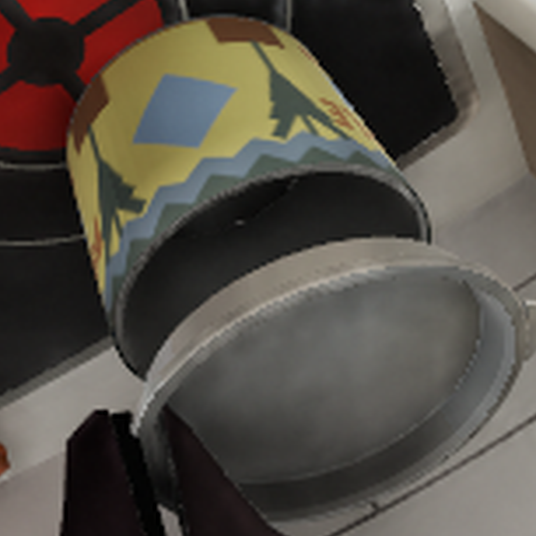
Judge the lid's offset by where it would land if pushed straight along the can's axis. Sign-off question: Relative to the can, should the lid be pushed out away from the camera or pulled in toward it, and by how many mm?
Out away from the camera, 6.7 mm

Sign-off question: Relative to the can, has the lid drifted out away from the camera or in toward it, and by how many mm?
In toward the camera, 6.7 mm

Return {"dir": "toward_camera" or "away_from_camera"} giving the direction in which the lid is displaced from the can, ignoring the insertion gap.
{"dir": "toward_camera"}

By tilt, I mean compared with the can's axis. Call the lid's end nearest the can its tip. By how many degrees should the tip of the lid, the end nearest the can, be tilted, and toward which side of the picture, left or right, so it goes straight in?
2° to the left

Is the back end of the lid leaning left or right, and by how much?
Left, 2°

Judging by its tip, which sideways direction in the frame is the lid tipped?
Right

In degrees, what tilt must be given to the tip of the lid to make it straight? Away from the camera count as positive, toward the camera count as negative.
-5°
